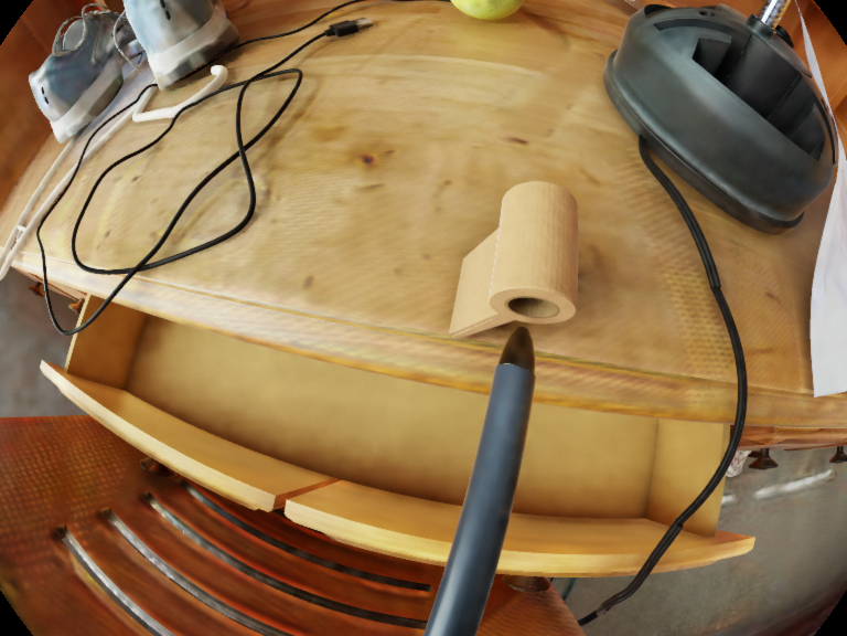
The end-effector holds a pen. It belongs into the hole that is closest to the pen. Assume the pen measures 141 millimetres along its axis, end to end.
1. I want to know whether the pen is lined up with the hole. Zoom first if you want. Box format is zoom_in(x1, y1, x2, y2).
zoom_in(410, 230, 620, 440)
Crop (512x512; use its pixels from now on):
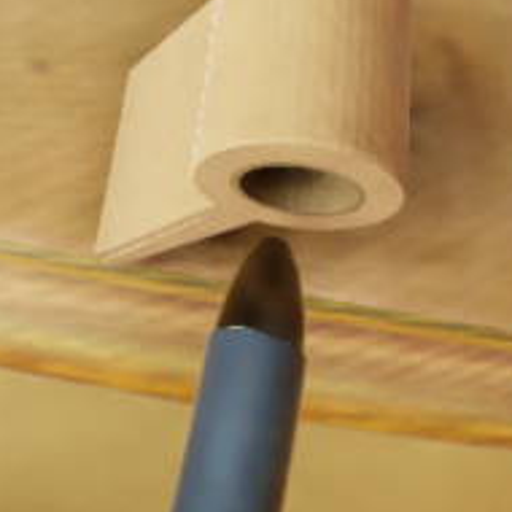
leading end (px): (273,241)
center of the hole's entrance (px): (298,191)
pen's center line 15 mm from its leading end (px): (252,375)
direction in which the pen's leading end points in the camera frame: [0.27, -0.82, 0.50]
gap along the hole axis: 3 mm
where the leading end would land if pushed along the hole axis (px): (277,213)
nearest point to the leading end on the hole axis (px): (294,221)
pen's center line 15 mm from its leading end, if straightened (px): (253,385)

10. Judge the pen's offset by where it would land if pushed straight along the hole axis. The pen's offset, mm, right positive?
-2 mm

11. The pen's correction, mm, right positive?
2 mm

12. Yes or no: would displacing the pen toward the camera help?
Yes

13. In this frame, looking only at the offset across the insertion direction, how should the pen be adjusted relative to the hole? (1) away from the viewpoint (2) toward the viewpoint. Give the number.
2

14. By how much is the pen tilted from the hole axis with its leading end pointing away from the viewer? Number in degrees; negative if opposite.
13

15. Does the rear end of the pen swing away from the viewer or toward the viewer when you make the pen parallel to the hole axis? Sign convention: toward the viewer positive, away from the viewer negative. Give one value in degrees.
-13
